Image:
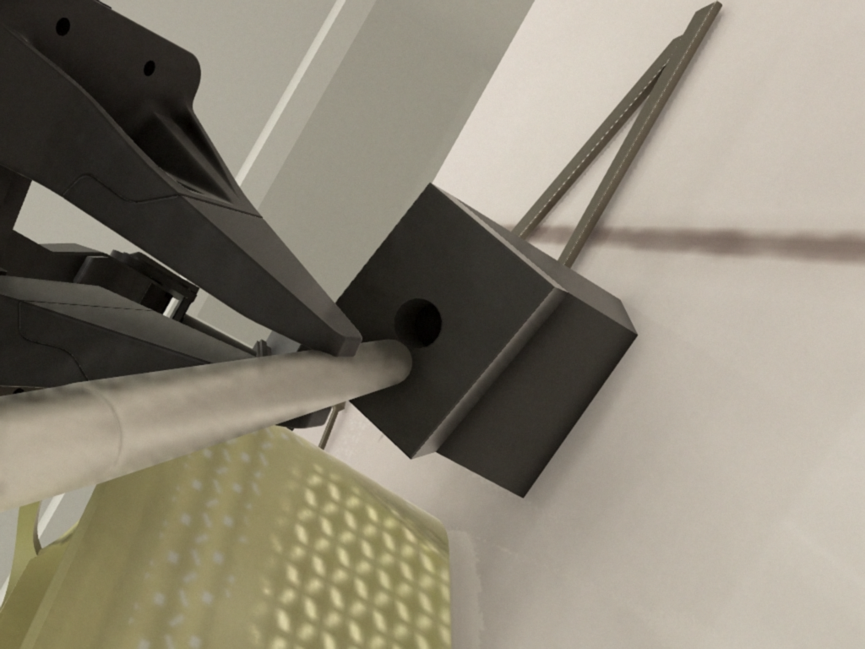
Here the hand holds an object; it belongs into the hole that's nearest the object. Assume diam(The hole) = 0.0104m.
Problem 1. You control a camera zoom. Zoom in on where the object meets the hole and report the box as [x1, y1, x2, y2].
[290, 300, 500, 510]
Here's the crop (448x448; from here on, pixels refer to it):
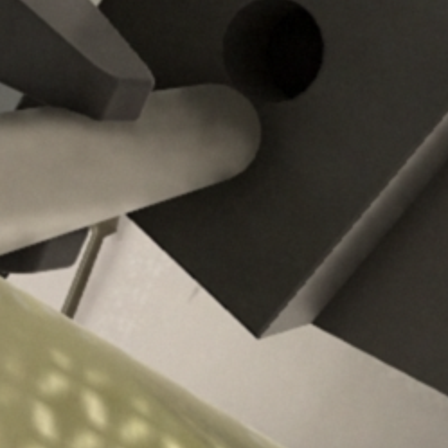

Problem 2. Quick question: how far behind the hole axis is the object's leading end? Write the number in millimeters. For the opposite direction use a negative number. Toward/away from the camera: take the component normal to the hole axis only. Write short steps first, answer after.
Leading end at x=216, y=131, hole at x=272, y=49
Gap along the axis ≈ 5.4 mm
Pushed straight in, it lands at x=234, y=131
Its miss has a component of 33.6 px away from the viewer
Scale that way ≈ 9.6 px/mm
Offset = 33.6 / 9.6 = 3.5 mm
Answer: 3.5

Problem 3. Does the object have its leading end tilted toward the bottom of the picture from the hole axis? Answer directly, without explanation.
no

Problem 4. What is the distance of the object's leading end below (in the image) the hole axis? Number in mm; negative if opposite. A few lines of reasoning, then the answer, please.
Leading end at x=216, y=131, hole at x=272, y=49
Gap along the axis ≈ 5.4 mm
Pushed straight in, it lands at x=234, y=131
Its miss has a component of 83.9 px toward the bottom of the picture
Scale that way ≈ 10.13 px/mm
Offset = 83.9 / 10.13 = 8.3 mm
Answer: 8.3

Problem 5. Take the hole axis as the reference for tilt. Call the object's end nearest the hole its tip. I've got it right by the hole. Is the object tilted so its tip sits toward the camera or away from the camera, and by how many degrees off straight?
Tip away from the camera, 6°

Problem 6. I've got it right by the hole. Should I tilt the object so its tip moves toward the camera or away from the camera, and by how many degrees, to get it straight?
Tip toward the camera, 6°

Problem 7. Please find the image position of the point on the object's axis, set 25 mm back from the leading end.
x=143, y=148

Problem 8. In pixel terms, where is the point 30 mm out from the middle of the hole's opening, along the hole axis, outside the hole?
x=162, y=36

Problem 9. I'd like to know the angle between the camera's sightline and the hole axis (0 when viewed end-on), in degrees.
18

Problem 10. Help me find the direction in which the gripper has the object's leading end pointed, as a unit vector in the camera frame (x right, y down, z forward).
[0.20, -0.02, 0.98]

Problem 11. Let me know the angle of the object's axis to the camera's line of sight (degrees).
15

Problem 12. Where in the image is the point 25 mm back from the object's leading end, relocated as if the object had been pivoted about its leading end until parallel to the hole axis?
x=116, y=132

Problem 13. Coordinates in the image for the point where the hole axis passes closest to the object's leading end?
x=255, y=47
